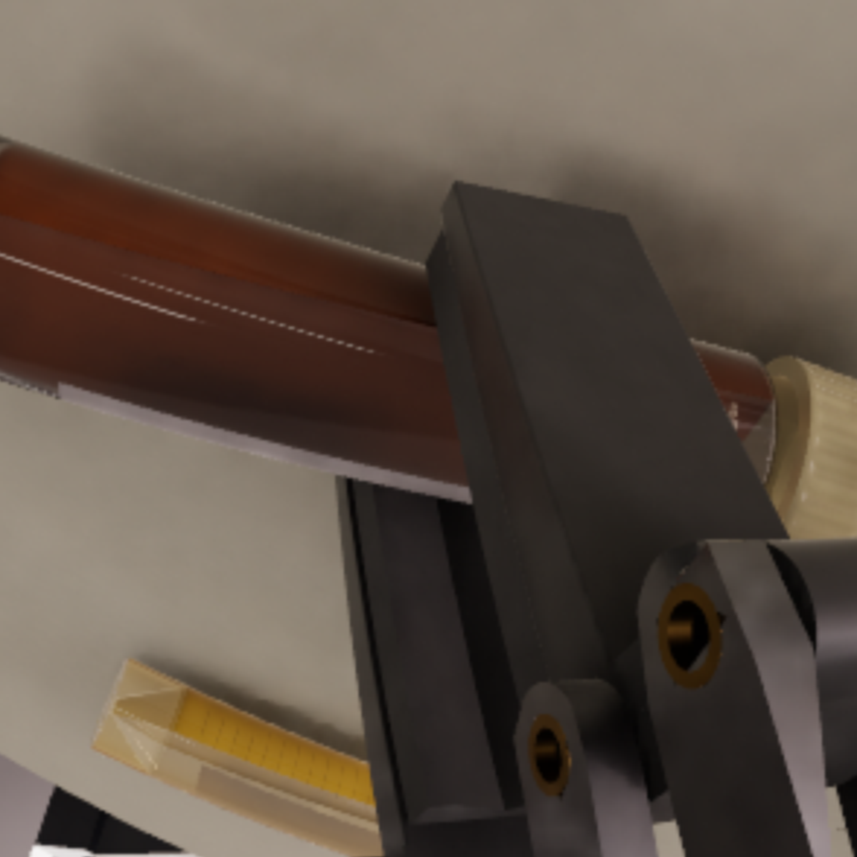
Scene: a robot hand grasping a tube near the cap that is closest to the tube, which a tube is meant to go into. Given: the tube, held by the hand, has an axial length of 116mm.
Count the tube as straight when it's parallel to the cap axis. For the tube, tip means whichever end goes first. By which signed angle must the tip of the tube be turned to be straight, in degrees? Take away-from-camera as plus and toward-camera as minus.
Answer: -11°

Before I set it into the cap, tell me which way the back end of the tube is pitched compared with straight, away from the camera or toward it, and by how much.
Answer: Toward the camera by 11°

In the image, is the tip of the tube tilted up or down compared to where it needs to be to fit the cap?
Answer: up

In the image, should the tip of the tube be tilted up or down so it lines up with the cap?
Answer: down

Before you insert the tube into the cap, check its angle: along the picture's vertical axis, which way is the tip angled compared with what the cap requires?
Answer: Up

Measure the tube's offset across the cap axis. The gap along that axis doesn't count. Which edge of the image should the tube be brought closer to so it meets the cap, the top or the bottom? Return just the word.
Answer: bottom
